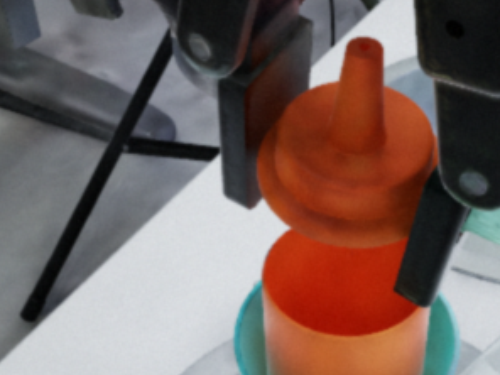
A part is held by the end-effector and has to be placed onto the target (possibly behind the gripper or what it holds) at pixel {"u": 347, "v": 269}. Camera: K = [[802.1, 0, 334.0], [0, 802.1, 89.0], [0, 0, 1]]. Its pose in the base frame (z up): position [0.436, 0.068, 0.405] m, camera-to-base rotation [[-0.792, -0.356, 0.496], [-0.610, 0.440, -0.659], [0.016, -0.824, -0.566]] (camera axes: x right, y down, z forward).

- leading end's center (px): [352, 171]
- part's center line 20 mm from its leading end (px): [360, 92]
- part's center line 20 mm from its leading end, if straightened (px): [355, 82]
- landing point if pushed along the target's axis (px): [348, 268]

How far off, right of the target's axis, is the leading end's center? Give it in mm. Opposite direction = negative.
+0.3

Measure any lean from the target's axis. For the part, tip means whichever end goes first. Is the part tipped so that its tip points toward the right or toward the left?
Its tip points toward the left.

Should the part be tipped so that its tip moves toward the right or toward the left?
Its tip should move toward the right.

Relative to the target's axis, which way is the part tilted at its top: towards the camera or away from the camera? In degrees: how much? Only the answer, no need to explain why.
7 degrees towards

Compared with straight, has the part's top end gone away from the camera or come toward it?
Toward

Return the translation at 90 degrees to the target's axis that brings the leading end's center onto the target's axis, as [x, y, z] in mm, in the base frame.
[0.1, 0.4, 0.0]

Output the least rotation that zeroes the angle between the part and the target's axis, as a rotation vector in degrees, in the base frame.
[5, 6, 0]

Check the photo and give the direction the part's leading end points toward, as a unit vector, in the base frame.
[0.11, -0.08, -0.99]

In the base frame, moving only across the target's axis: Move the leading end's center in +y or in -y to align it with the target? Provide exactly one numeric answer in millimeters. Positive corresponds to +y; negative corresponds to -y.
+0.4
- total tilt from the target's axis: 8 degrees
